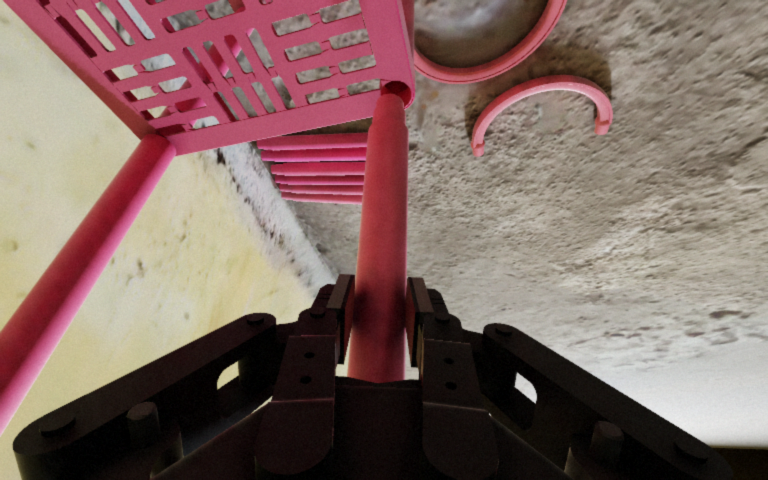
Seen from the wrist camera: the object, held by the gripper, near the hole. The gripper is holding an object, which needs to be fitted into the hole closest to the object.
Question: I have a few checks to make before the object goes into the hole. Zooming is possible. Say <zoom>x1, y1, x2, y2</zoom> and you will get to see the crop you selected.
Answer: <zoom>310, 10, 500, 200</zoom>
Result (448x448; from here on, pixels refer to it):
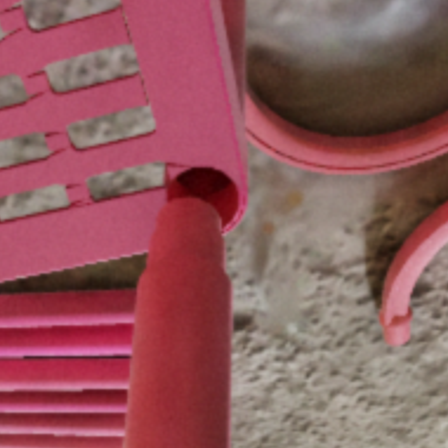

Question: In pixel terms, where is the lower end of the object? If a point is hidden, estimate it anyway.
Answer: (188, 224)

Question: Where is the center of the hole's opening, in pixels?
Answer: (202, 201)

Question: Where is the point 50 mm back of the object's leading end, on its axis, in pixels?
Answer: (181, 368)

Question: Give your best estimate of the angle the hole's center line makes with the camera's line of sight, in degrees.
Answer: 31 deg

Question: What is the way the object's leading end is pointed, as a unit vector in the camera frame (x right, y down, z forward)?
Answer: [0.04, -0.88, 0.47]

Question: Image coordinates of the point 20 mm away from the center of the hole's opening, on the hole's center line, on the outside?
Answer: (200, 241)

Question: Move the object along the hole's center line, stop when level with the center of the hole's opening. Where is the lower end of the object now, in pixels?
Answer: (191, 184)

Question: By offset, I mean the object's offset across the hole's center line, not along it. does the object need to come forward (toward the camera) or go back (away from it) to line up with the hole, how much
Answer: back, 4.9 mm

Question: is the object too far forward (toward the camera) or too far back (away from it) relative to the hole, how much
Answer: too far forward, 4.9 mm

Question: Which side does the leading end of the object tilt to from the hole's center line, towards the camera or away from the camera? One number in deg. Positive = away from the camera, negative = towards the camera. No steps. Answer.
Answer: -9

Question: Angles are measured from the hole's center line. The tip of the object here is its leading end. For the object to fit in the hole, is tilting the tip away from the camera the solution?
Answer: Yes
